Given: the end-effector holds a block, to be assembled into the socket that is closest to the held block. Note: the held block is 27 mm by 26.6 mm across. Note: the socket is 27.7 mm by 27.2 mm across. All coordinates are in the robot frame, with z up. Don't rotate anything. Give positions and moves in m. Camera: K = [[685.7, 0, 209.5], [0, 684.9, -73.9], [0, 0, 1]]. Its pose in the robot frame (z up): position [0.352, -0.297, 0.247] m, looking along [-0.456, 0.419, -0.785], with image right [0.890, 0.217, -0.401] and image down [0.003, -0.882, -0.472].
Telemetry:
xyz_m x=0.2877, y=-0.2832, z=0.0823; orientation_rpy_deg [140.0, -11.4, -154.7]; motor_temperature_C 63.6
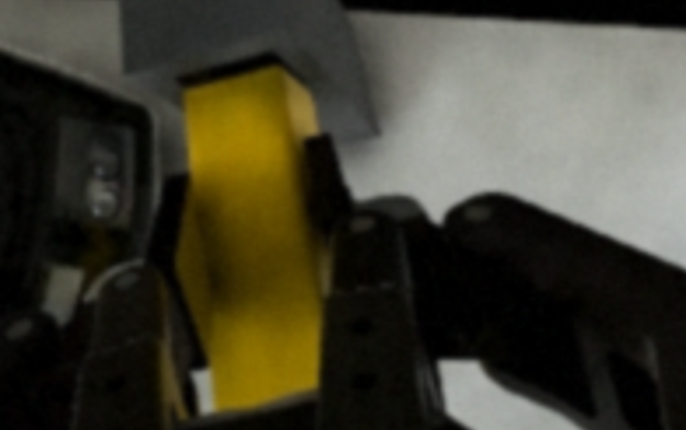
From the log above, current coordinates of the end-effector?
x=0.2877, y=-0.2832, z=0.0823
